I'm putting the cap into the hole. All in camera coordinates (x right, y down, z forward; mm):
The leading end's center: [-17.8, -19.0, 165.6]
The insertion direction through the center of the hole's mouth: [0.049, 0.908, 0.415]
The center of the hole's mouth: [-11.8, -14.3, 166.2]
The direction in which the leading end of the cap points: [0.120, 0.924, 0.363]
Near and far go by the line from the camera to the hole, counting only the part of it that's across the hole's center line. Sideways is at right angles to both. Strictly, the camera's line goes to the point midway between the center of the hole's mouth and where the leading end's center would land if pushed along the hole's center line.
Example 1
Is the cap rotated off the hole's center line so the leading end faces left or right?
Right
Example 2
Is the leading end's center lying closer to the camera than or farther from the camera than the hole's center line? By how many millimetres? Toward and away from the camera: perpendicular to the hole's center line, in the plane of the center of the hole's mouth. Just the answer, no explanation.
2 mm farther
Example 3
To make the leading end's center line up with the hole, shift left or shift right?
Right
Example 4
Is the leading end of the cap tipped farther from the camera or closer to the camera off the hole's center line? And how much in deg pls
3.5° closer
